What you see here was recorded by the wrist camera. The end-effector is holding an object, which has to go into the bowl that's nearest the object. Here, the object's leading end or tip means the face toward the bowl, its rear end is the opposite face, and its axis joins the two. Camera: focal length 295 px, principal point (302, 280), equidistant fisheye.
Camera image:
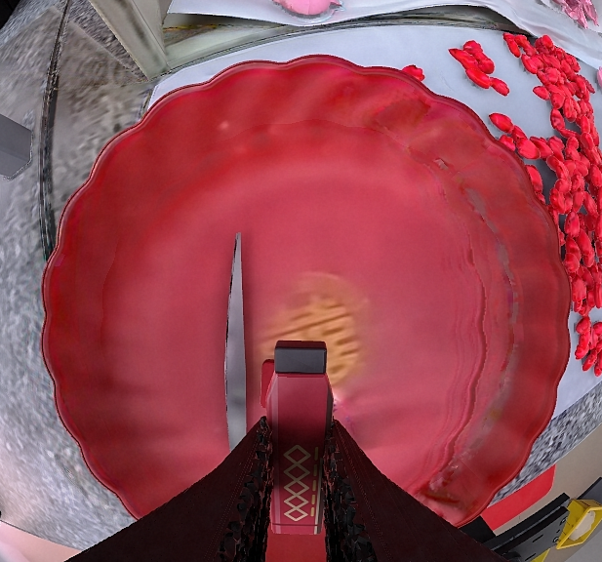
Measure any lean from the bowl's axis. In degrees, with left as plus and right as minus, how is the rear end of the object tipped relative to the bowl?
+1.7°

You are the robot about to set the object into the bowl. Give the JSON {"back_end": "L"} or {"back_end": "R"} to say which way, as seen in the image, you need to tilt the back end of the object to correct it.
{"back_end": "R"}

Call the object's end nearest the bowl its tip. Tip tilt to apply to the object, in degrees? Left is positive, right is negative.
+1.7°

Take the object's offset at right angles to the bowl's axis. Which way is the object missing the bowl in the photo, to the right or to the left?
It's missing it to the left.

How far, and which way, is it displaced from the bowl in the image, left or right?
9 mm left

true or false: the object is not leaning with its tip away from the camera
true

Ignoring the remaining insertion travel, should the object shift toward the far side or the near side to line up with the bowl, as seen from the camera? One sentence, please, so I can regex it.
It should shift toward the near side.

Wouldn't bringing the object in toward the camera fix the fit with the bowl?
Yes

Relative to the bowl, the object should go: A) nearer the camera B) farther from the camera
A
